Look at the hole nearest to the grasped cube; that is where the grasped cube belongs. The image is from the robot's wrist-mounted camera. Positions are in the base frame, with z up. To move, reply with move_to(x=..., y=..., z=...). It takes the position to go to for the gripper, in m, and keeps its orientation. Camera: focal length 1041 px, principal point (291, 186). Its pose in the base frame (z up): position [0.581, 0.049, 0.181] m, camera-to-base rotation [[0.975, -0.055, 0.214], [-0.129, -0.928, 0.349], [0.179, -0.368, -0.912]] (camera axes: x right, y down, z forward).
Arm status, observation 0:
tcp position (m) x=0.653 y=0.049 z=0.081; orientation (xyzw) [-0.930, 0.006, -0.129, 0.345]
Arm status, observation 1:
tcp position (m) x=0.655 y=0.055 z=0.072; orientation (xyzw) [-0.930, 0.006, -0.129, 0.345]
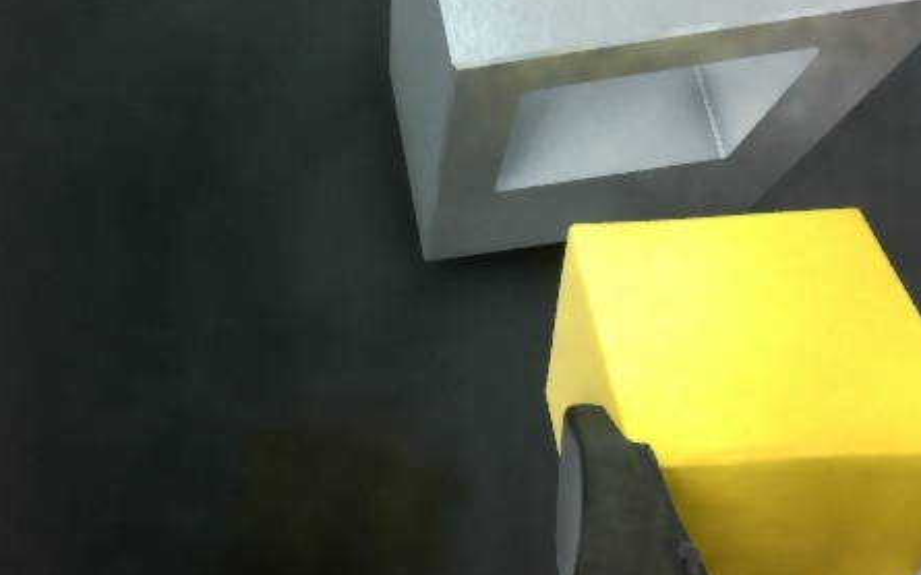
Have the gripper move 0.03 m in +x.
move_to(x=0.685, y=0.055, z=0.072)

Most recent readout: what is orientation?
[-0.930, 0.006, -0.129, 0.345]
